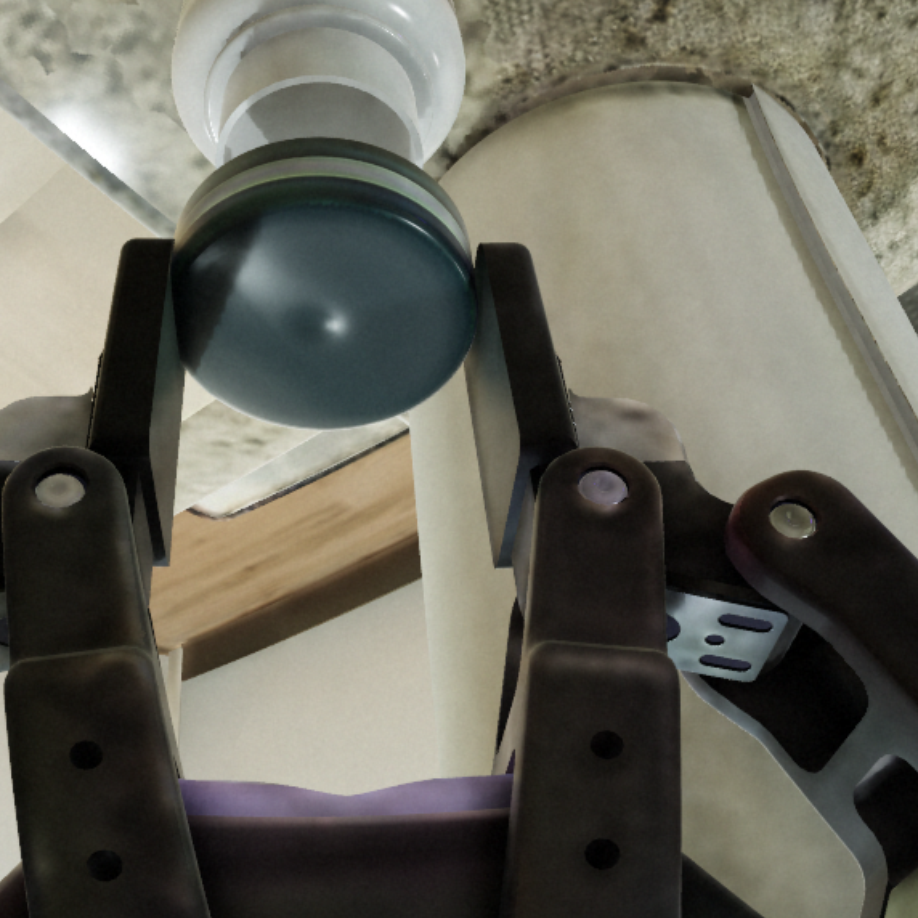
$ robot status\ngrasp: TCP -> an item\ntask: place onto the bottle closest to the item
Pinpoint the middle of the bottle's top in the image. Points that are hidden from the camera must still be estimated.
[319, 164]

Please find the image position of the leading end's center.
[321, 262]

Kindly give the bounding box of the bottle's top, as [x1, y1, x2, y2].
[215, 74, 423, 243]

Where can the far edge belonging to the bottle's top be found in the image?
[320, 244]

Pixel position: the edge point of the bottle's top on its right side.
[424, 162]

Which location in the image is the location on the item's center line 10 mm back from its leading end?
[320, 309]

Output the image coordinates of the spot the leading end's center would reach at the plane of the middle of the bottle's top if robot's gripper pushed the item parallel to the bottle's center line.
[319, 165]

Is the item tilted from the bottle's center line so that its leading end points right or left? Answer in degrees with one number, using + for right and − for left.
2

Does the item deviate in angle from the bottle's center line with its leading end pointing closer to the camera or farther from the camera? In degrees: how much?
Farther, 4°

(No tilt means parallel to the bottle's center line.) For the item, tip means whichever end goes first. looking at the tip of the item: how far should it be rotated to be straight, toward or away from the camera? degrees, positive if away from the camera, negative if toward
-4°

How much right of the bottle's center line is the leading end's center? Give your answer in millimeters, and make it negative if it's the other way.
0

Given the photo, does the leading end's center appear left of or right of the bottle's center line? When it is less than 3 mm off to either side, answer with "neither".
neither

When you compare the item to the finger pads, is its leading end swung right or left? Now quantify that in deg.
Right, 2°

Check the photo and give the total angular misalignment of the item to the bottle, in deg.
4°
